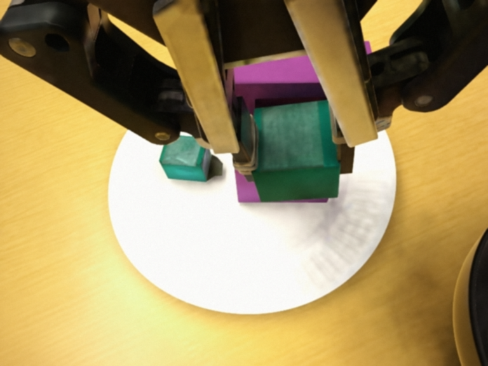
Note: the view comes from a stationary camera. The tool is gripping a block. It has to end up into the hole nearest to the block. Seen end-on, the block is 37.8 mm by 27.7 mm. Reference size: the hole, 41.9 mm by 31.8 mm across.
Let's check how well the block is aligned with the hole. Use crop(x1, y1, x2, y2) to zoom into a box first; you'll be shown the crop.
crop(170, 50, 360, 240)
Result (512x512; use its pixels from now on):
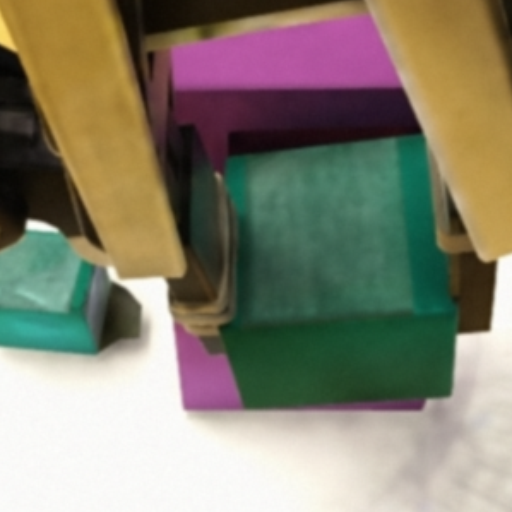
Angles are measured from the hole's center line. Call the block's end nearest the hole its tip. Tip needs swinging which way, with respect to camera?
Toward the camera.
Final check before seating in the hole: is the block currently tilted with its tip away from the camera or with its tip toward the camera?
It is tilted with its tip 4° away from the camera.
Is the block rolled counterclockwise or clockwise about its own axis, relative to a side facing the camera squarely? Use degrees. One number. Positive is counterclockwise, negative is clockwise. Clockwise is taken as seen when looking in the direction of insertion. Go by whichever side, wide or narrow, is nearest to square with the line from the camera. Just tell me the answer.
3
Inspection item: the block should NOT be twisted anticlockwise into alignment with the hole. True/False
True
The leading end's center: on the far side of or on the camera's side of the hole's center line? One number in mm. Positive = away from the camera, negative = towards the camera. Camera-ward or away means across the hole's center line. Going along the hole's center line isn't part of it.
-1.7
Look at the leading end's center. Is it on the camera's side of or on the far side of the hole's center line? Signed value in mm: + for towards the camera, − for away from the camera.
1.7
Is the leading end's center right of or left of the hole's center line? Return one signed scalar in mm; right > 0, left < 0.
-0.3
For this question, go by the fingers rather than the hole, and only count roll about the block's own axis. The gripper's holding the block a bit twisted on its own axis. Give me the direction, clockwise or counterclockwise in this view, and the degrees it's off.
Clockwise, 2°
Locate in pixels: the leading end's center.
(333, 192)
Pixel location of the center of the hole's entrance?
(334, 184)
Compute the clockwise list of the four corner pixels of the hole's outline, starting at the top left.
(226, 128), (461, 125), (428, 233), (227, 234)
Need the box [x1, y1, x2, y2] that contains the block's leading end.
[223, 126, 436, 248]
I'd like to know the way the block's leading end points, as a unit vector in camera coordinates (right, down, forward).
[0.05, -0.84, 0.54]
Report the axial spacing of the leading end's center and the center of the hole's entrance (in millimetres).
3.4 mm
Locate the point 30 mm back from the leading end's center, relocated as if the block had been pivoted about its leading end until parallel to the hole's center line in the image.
(343, 327)
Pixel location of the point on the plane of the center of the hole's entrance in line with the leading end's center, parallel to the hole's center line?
(332, 178)
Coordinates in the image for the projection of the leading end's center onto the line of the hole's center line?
(335, 198)
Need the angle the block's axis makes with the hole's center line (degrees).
4°
